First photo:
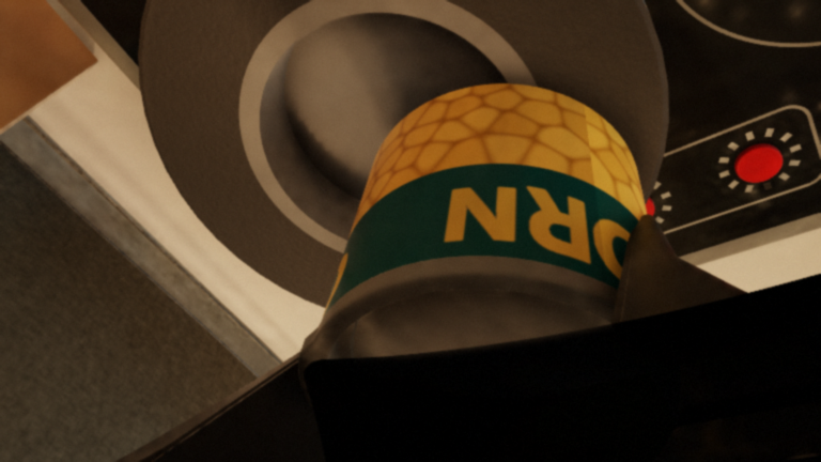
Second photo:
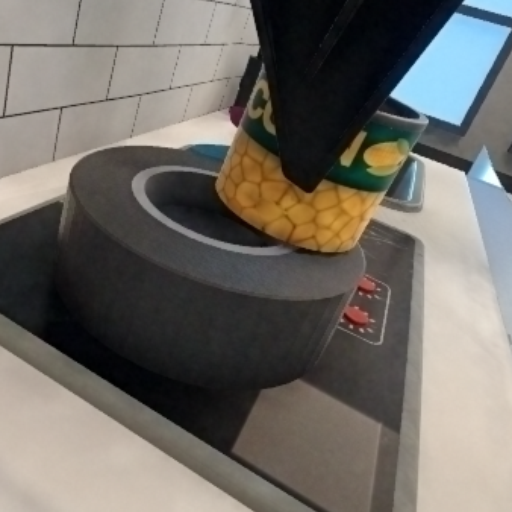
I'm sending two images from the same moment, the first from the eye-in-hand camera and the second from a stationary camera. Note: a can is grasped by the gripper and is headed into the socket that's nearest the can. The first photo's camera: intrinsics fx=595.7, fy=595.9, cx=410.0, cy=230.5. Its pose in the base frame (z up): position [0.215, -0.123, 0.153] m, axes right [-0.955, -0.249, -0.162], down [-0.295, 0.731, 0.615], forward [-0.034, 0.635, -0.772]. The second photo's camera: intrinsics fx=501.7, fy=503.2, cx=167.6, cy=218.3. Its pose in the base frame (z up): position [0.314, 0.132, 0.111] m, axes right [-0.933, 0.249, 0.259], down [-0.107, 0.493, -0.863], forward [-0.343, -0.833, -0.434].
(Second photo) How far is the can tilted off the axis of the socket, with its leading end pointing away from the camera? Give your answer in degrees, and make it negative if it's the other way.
1
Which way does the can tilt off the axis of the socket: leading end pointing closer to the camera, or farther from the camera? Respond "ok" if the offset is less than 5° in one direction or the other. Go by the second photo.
ok
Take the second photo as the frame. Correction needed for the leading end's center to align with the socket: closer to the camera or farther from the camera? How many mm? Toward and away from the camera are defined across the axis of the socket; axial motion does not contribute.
closer, 12.8 mm
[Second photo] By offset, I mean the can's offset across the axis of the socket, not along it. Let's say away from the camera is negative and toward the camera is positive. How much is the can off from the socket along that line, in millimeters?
-12.8 mm
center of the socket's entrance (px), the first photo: [389, 149]
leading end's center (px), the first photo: [499, 204]
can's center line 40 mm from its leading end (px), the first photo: [493, 331]
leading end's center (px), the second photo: [285, 209]
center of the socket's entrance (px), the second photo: [219, 204]
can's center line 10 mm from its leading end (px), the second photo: [294, 189]
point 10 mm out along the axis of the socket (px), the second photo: [226, 183]
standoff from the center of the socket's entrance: 3.6 mm
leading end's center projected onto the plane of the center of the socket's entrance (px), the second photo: [282, 216]
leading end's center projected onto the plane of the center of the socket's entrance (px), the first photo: [500, 195]
